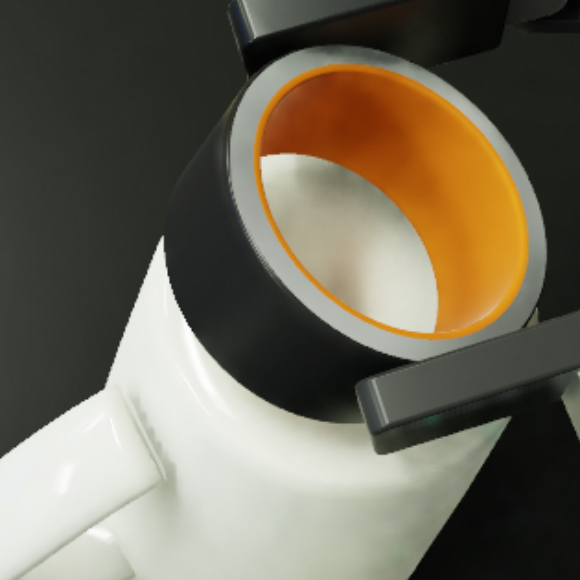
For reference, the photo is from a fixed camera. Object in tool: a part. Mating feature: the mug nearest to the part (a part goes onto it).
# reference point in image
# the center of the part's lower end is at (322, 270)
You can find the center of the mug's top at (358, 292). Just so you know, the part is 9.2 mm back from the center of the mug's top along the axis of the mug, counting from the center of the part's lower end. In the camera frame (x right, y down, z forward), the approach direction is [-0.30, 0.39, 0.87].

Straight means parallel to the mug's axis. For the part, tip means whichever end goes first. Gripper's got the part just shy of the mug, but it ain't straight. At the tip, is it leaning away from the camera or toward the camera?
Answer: Toward
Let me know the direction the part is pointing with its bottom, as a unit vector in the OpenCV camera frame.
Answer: [-0.53, 0.42, 0.73]
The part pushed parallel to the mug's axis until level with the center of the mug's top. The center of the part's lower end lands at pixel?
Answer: (311, 296)
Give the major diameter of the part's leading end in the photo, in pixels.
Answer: 332
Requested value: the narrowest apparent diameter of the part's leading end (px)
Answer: 260
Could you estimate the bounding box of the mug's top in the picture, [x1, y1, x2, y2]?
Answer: [174, 139, 525, 462]
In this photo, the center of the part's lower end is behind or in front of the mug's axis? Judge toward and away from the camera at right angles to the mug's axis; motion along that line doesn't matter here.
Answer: in front
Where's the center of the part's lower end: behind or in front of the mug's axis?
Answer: in front
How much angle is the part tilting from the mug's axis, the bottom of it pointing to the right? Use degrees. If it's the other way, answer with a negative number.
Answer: -12
